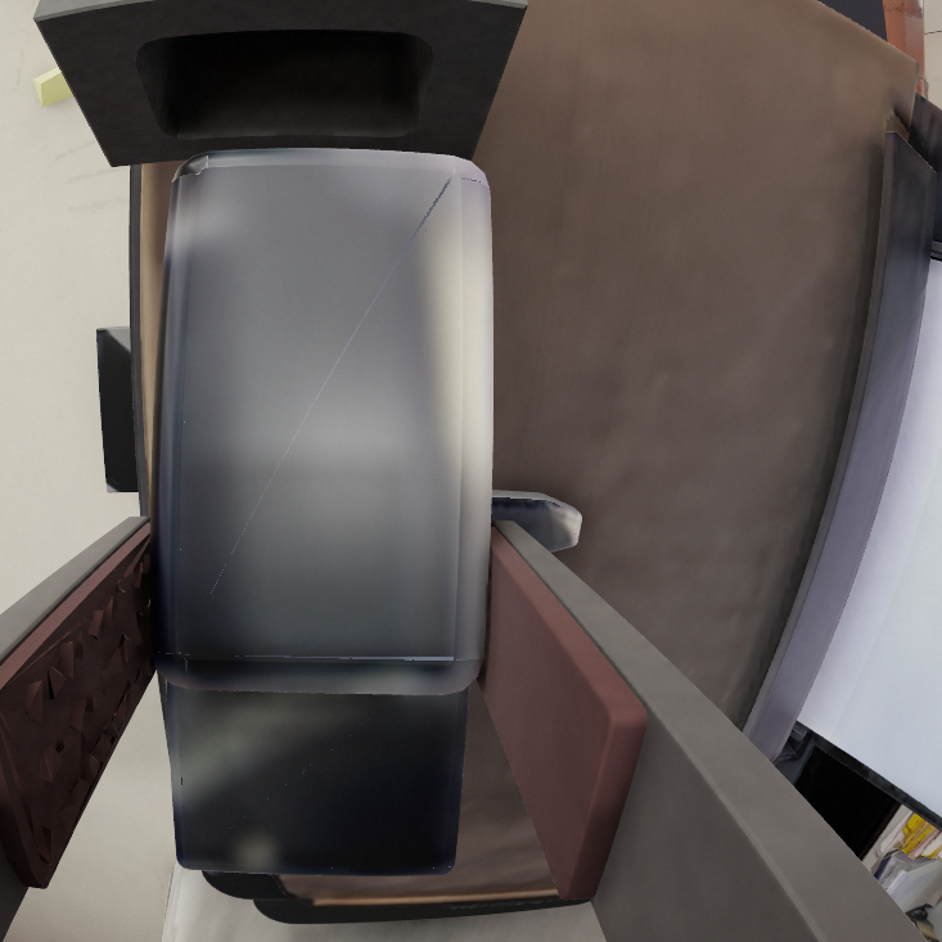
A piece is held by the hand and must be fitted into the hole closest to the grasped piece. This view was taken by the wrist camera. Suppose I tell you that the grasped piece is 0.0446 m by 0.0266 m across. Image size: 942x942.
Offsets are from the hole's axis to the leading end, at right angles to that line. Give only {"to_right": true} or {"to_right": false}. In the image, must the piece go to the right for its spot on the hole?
{"to_right": false}
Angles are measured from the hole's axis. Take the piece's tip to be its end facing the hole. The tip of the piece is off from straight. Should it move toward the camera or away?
away
